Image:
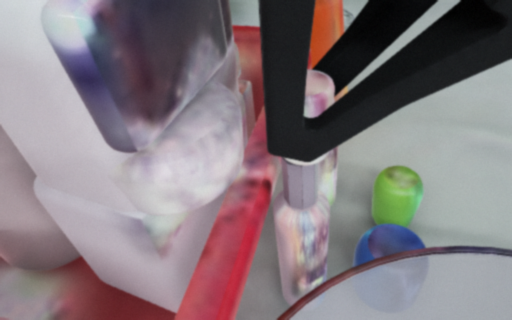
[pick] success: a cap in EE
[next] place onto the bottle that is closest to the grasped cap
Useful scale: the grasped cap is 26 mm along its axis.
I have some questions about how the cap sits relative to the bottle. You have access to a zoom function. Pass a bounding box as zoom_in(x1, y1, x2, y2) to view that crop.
zoom_in(230, 80, 340, 190)
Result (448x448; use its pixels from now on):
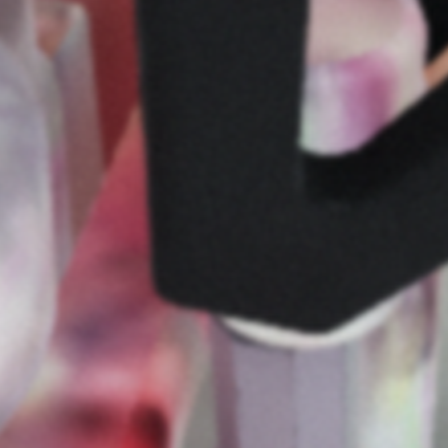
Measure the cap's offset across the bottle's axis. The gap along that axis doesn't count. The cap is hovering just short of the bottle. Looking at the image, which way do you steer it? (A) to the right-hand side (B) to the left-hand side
B
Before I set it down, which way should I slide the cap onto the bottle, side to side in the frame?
Left
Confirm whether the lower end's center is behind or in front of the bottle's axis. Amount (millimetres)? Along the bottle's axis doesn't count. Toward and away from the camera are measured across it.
0.8 mm in front
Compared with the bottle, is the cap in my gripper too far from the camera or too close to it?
It's too close to the camera.
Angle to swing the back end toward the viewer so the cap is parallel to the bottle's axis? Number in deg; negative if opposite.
0
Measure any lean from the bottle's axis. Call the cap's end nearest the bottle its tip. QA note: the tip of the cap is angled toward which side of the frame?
Left
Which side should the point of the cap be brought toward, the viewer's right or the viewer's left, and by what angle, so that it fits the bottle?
The viewer's right, 2°
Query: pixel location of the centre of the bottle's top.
[283, 299]
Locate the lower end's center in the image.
[301, 282]
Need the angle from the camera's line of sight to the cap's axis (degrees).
48
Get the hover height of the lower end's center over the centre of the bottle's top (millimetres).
2.6
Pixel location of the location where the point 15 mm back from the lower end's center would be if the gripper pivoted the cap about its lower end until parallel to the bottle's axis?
[299, 136]
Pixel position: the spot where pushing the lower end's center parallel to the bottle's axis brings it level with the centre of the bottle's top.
[302, 305]
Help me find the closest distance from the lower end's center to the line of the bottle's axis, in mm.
1.8
